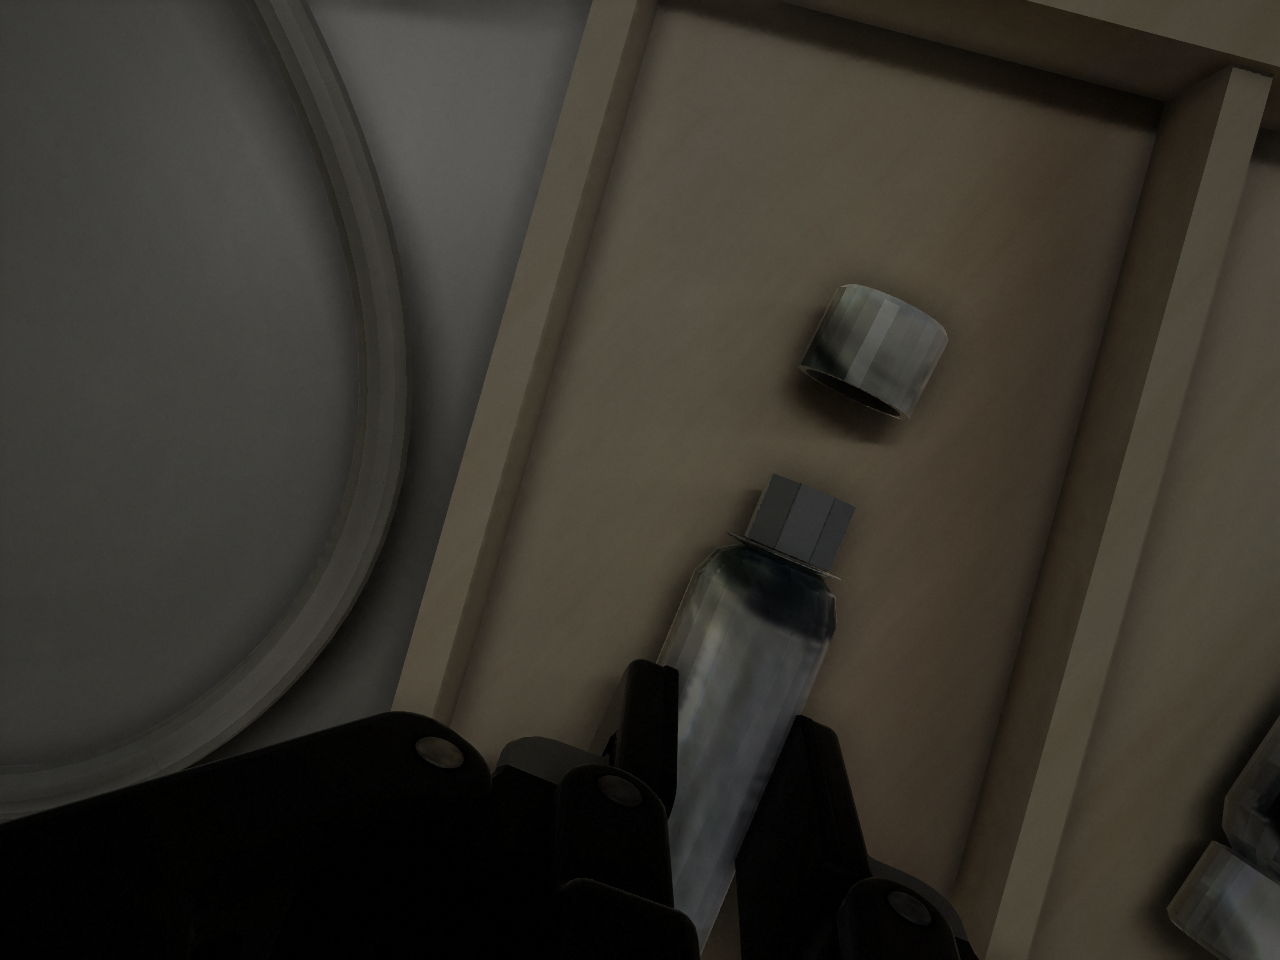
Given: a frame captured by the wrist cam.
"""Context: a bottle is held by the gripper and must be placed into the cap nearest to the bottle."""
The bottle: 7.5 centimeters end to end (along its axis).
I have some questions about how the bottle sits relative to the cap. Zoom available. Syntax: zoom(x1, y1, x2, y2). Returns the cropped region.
zoom(640, 200, 1250, 810)
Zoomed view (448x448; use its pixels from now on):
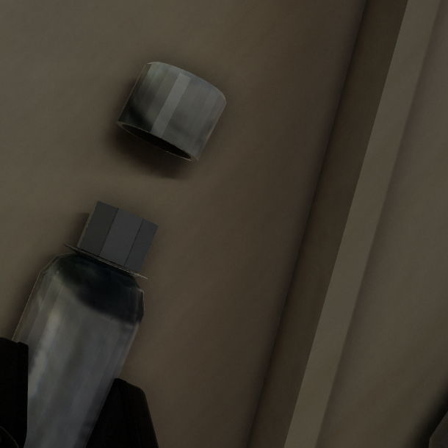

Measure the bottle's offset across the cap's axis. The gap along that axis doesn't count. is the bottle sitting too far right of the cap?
yes

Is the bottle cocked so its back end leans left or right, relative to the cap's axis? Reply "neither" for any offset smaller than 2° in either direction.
right

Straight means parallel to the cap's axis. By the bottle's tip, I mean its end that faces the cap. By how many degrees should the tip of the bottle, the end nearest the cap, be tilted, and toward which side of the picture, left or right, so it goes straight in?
4° to the right

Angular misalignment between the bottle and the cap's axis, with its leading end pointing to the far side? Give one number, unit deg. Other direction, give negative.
0
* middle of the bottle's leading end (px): [126, 213]
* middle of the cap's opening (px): [156, 141]
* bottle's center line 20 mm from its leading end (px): [87, 308]
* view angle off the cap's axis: 83°
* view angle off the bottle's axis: 88°

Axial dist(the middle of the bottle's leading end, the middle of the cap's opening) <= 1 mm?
no
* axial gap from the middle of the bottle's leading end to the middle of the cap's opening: 15 mm
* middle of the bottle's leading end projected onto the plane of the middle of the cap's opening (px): [161, 142]
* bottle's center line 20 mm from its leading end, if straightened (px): [80, 305]
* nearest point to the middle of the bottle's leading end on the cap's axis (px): [121, 210]
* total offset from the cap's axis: 2 mm
